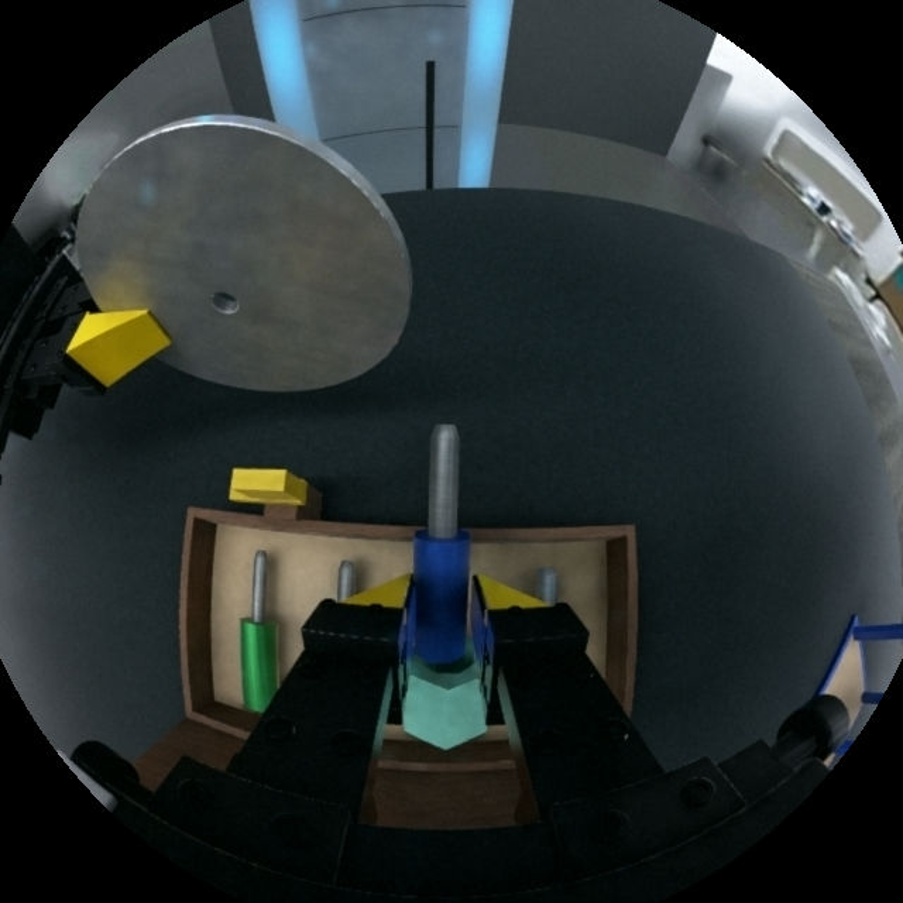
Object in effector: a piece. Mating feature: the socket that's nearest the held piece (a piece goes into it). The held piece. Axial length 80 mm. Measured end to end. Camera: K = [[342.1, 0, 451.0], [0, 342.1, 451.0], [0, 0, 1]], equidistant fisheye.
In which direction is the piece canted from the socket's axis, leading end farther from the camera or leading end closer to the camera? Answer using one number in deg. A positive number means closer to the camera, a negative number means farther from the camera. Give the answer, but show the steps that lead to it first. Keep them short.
Leading end at (439, 649)
50 mm back along its center line: (442, 519)
If it were straight, that would be at (442, 521)
The difference has a component of 2.5 px farther from the camera
At about 0.92 px/mm, that's 2.5 / 0.92 = 2.7 mm
Its tail end leans asin(2.7 / 50) = 3° that way, so its leading end points closer to the camera
Answer: 3

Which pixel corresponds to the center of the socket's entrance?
(447, 656)

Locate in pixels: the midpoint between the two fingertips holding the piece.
(440, 596)

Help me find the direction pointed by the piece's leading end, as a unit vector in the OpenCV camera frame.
[-0.03, 1.00, 0.04]

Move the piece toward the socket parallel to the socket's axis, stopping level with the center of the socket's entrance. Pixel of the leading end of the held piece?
(439, 655)

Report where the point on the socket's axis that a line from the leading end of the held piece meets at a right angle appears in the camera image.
(447, 650)
